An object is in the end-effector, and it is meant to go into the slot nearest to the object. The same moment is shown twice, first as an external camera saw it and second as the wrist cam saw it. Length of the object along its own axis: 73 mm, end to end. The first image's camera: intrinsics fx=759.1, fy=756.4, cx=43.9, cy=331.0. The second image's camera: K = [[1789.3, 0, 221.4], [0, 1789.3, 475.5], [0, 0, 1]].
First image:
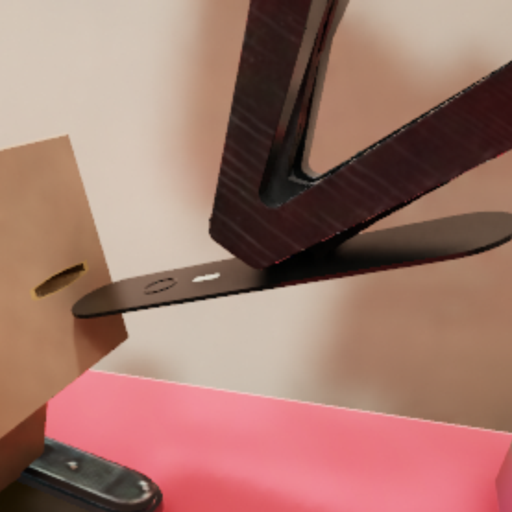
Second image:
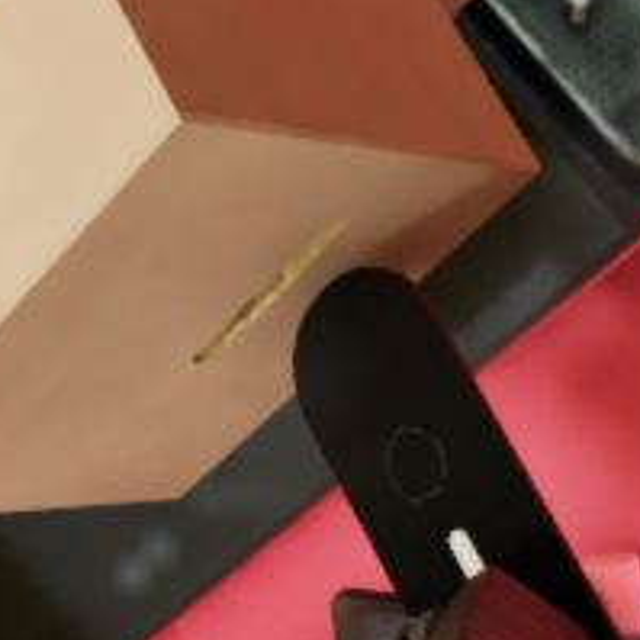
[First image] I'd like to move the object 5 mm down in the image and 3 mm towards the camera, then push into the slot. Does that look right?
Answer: No. That move goes the wrong way. Move the object 5 mm up in the image and 3 mm towards the camera. Then push it straight in.
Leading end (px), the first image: [78, 303]
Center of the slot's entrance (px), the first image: [61, 280]
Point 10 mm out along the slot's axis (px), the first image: [106, 270]
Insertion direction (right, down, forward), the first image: [-0.81, 0.15, 0.57]
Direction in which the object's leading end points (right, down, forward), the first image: [-0.81, 0.13, 0.57]
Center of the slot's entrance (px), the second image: [264, 297]
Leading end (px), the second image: [326, 289]
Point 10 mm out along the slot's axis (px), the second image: [316, 395]
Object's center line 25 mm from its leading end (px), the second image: [462, 538]
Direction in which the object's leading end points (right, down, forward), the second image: [-0.43, -0.85, 0.32]
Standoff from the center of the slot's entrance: 1 mm
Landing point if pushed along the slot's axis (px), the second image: [322, 283]
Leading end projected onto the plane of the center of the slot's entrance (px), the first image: [75, 304]

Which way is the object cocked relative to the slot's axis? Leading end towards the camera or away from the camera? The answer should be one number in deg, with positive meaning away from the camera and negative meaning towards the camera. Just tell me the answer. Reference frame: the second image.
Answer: -1

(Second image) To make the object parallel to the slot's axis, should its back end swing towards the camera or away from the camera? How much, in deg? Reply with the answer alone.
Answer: Towards, 1°
